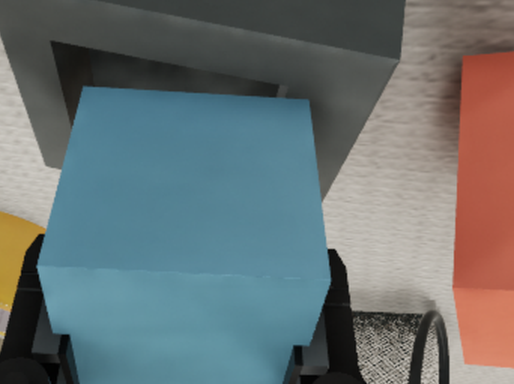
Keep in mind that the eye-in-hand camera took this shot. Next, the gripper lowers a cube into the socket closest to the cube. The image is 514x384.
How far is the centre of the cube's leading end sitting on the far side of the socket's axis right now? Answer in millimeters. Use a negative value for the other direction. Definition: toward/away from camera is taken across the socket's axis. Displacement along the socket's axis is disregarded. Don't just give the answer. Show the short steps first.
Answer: Leading end at (192, 173), socket at (167, 127)
Gap along the axis ≈ 12.2 mm
Pushed straight in, it lands at (201, 132)
Its miss has a component of 2.9 px to the near side
Scale that way ≈ 1.99 px/mm
Offset = 2.9 / 1.99 = 1.5 mm
=> -1.5

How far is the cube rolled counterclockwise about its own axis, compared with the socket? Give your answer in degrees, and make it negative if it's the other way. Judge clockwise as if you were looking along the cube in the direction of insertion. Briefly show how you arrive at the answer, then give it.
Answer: Across its leading end, its midline runs from (91, 167) to (291, 179)
Matched to the socket, that would run from (91, 164) to (291, 182)
So it's rolled about 3° counterclockwise
=> +3

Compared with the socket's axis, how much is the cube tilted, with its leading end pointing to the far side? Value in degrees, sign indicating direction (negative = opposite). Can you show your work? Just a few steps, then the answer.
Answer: If it were straight, the cube would be seen about 63° from end-on
It's seen about 45° from end-on
Its rear end leans 63 - 45 = 18° to the near side, so its leading end points to the far side
=> +18

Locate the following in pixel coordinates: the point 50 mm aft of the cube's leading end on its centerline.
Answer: (181, 349)

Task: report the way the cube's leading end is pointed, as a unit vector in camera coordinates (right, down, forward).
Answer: [0.02, -0.76, 0.65]

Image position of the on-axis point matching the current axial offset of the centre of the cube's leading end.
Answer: (157, 168)

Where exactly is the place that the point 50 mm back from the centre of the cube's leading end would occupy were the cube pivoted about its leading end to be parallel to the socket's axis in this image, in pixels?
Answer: (148, 371)

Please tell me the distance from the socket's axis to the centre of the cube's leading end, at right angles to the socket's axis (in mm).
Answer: 8.8 mm
